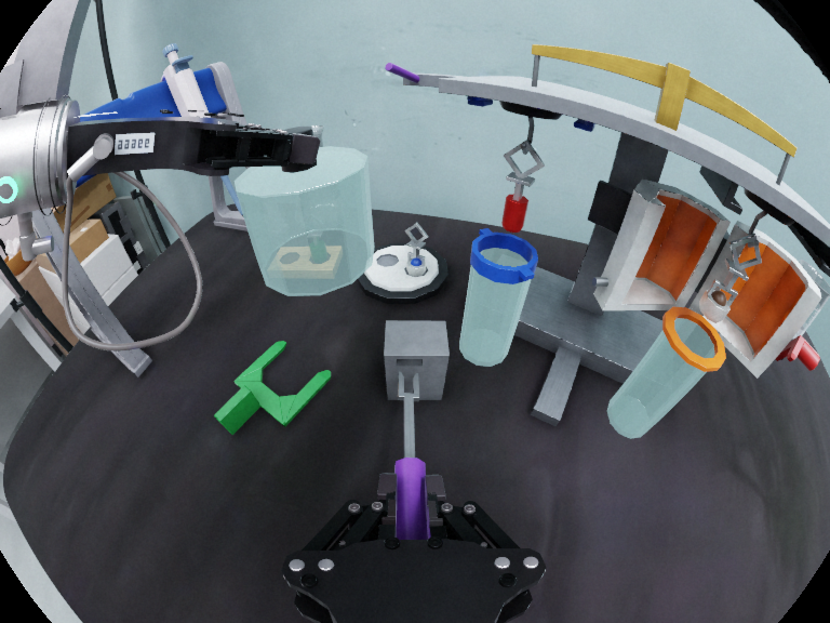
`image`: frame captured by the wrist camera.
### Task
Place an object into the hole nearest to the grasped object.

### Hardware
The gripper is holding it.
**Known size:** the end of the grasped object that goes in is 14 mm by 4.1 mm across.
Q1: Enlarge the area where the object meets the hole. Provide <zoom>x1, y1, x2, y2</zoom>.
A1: <zoom>350, 340, 470, 460</zoom>
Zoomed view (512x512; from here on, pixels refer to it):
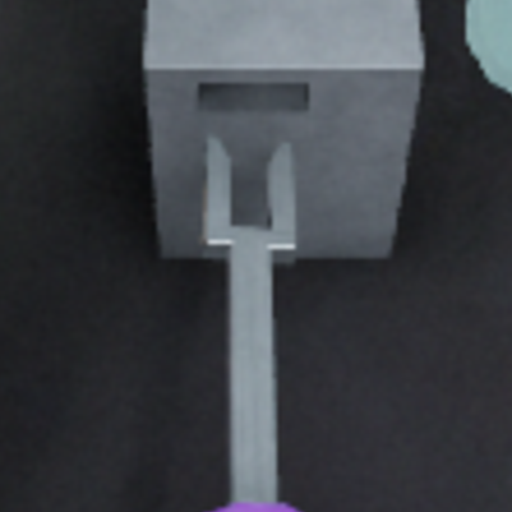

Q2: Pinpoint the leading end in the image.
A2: (247, 147)

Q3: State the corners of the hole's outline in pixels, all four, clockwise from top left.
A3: (196, 82), (309, 82), (307, 112), (197, 112)

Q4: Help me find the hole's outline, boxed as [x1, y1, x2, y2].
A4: [196, 82, 309, 112]

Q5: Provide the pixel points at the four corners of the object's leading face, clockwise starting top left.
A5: (206, 134), (292, 142), (288, 159), (203, 151)

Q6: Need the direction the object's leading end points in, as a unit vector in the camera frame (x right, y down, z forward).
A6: [-0.02, -0.59, 0.81]

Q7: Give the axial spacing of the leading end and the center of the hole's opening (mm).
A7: 6.7 mm

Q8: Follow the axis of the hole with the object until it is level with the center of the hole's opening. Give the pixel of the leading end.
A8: (247, 113)

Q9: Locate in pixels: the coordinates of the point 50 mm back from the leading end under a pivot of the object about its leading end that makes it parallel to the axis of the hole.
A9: (250, 432)

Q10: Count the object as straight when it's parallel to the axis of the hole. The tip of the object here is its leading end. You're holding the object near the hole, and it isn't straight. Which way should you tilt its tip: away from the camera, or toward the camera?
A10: toward

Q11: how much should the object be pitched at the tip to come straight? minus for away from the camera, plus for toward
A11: +8°

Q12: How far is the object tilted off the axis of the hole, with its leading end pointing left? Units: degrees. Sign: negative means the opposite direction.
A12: 0

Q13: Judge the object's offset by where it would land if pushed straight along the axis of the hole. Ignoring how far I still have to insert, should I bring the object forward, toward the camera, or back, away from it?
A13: I should bring it forward.

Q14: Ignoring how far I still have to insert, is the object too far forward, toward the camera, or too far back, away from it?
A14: It's too far back.

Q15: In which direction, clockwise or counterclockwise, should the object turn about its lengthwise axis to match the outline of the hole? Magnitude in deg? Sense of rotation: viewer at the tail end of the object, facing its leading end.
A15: counterclockwise, 8 degrees
